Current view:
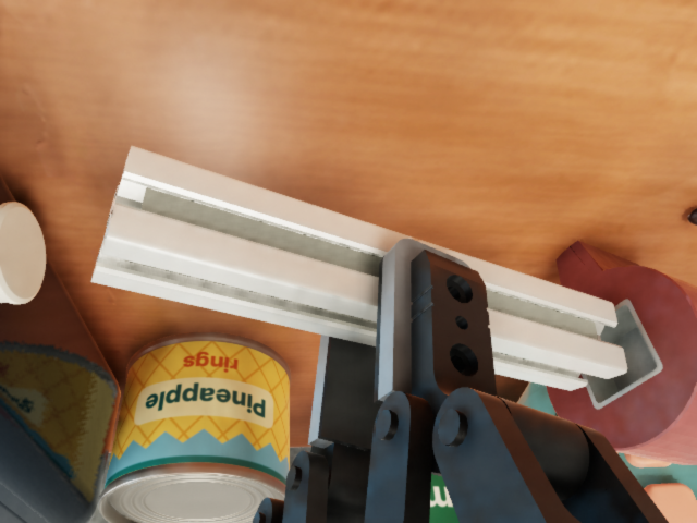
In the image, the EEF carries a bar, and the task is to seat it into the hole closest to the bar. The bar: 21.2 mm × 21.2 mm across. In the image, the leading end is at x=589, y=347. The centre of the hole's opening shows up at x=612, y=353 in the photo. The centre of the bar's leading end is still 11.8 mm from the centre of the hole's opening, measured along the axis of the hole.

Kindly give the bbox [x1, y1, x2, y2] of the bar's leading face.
[556, 300, 628, 392]

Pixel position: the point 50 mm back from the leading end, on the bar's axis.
x=450, y=308

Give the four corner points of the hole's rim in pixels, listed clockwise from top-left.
x=572, y=342, x=626, y=303, x=658, y=367, x=597, y=404

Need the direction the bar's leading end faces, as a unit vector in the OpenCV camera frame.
[0.88, 0.25, 0.41]

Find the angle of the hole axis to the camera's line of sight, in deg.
41°

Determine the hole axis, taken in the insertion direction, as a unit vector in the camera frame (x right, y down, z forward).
[0.88, 0.27, 0.40]

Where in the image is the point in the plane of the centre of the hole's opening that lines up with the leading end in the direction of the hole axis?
x=617, y=355

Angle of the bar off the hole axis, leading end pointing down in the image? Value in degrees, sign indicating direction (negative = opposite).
-1

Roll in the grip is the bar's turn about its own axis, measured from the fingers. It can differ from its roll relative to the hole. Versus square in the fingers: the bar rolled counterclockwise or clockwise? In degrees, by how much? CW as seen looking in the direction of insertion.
clockwise, 6°

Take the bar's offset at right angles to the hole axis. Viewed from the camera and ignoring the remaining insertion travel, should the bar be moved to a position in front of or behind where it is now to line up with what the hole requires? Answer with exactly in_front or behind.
behind

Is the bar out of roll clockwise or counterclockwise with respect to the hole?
clockwise

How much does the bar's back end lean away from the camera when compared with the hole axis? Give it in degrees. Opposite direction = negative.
-1

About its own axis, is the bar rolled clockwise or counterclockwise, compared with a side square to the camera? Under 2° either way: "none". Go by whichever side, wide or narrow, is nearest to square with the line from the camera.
counterclockwise
